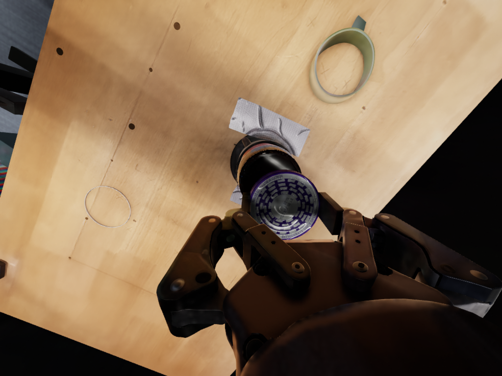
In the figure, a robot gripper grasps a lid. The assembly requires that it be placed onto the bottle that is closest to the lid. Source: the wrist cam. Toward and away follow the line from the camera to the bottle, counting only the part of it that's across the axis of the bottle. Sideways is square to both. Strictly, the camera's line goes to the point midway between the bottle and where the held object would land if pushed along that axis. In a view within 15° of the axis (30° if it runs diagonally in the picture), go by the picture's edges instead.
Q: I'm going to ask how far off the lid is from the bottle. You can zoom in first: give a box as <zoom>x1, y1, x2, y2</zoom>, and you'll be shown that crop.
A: <zoom>190, 110, 350, 270</zoom>
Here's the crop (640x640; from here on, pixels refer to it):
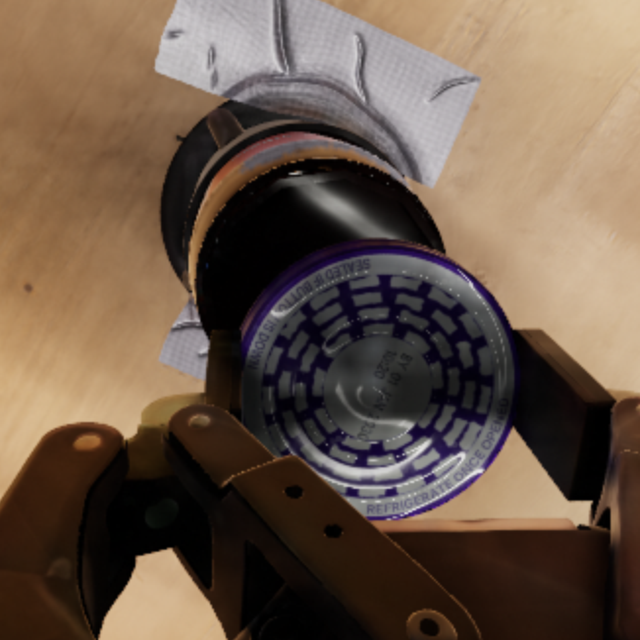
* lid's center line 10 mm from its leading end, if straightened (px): [379, 395]
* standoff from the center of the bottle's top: 8.5 mm
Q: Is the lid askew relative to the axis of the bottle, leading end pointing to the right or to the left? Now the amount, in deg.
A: left, 2°
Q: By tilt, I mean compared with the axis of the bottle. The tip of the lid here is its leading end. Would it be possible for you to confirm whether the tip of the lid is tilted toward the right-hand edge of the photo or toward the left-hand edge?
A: It is tilted toward the left-hand edge.
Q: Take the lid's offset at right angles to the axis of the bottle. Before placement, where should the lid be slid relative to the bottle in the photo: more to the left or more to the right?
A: It should be slid more to the left.
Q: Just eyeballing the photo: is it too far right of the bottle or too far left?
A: It's too far right.
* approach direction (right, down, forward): [-0.01, -0.28, 0.96]
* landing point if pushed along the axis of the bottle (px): [364, 366]
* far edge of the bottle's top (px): [376, 399]
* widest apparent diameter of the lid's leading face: 284 px
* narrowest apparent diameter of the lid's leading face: 267 px
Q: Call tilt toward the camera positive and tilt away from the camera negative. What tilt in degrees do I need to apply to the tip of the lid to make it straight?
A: +4°
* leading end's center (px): [371, 379]
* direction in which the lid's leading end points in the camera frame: [-0.02, -0.20, 0.98]
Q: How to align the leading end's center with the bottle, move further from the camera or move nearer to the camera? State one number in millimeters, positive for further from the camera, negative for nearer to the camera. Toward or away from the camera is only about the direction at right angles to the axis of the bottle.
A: -20.8
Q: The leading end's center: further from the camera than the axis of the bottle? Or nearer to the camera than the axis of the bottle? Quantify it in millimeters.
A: further, 20.8 mm
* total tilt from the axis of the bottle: 4°
